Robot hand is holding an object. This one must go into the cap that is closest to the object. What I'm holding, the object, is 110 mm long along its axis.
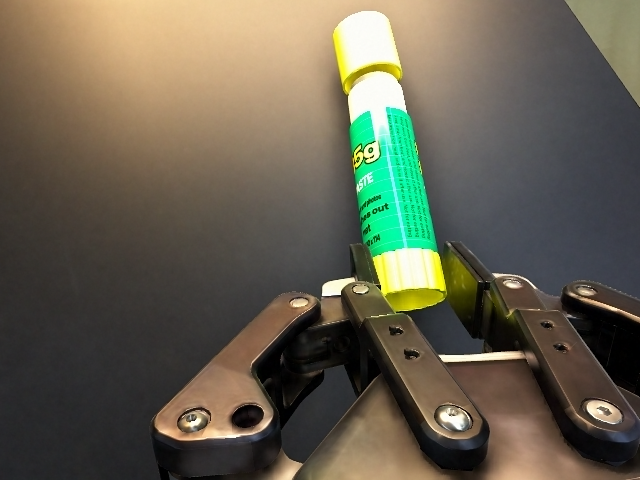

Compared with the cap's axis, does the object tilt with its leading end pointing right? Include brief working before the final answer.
Leading end at [373, 89]
50 mm back along its center line: [387, 173]
If it were straight, that would be at [394, 182]
The difference has a component of 5.1 px left
At about 2.2 px/mm, that's 5.1 / 2.2 = 2.3 mm
Its back end leans asin(2.3 / 50) = 3° that way, so its leading end points right
Answer: Yes
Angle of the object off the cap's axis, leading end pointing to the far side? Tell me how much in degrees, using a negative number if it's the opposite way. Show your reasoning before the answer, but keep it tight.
If it were straight, the object would be seen about 59° from end-on
It's seen about 47° from end-on
Its back end leans 59 - 47 = 12° to the near side, so its leading end points to the far side
Answer: 12
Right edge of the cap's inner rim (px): [400, 73]
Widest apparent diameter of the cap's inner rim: 57 px
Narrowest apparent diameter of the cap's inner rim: 31 px
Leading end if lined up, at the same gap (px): [373, 88]
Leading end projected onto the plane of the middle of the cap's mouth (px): [372, 83]
